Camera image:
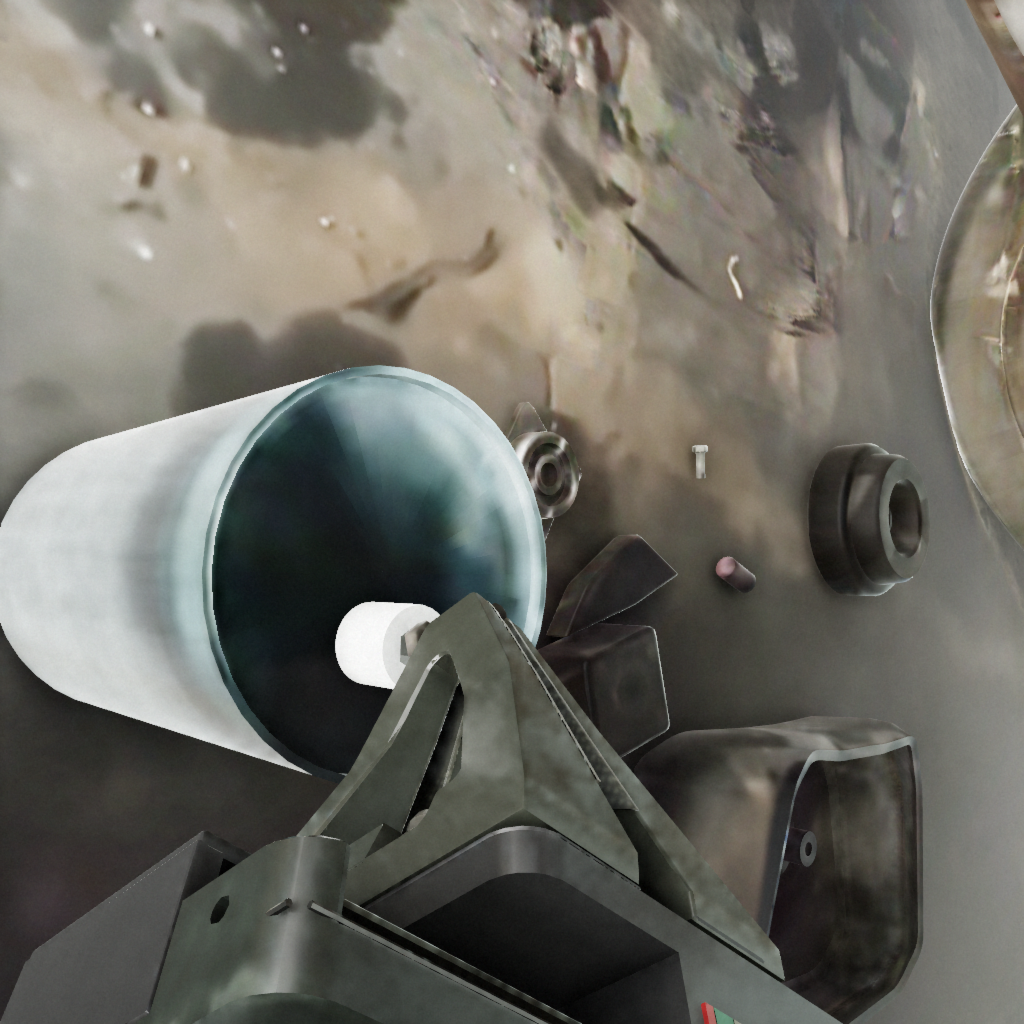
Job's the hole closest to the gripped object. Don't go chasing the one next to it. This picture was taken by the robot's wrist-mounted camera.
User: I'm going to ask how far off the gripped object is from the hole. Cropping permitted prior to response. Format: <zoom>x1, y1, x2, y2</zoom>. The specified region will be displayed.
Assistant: <zoom>350, 570, 460, 680</zoom>
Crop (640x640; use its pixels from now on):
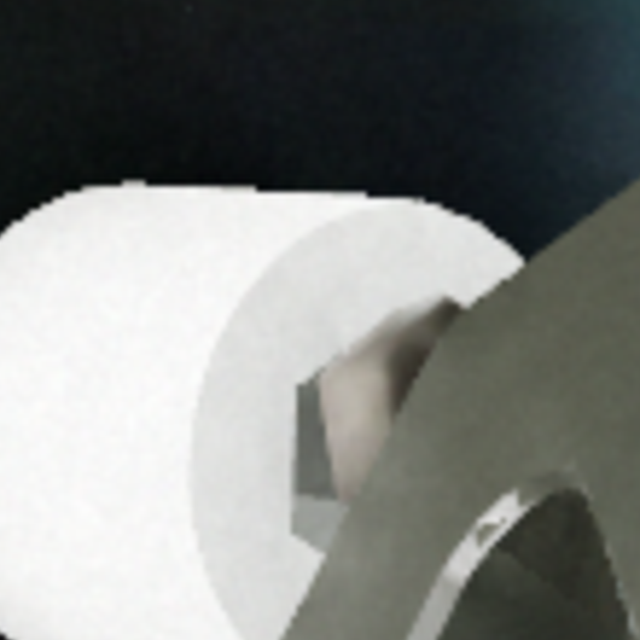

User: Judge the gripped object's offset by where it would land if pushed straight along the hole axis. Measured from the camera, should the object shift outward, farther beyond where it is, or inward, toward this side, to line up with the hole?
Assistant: Outward

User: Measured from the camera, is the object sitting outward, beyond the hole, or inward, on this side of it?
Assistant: Inward

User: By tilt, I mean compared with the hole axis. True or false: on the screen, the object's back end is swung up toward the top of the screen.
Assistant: True

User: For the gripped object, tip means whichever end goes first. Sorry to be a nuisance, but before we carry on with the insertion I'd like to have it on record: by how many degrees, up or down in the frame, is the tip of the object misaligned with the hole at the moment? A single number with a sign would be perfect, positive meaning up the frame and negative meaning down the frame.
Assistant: -17.9°
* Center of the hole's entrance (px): [392, 454]
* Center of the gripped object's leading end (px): [403, 439]
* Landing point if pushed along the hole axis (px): [350, 433]
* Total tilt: 17.9 degrees
